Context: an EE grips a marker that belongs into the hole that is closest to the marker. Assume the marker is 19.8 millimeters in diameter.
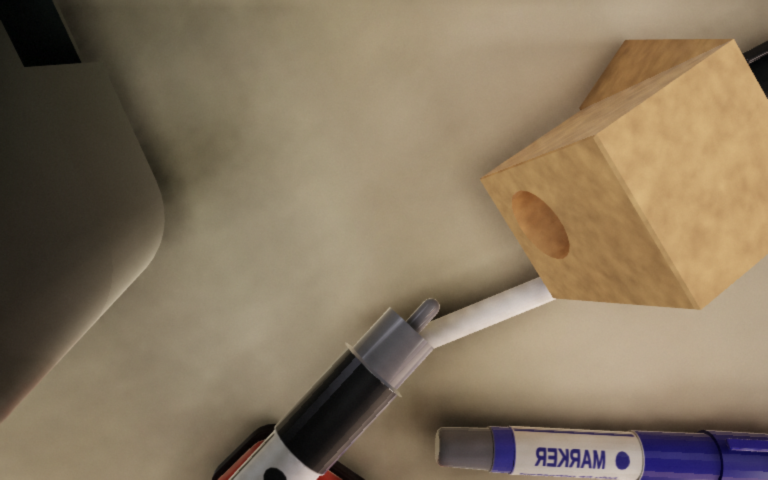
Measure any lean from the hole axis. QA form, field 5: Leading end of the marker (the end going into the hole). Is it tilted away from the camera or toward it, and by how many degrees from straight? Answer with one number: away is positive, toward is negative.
-10°
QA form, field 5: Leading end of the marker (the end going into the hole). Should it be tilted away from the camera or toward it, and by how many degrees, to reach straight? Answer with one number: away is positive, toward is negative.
10°
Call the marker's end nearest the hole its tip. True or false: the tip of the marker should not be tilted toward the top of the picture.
True
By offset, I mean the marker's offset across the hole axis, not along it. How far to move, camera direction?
6.7 mm toward the camera.
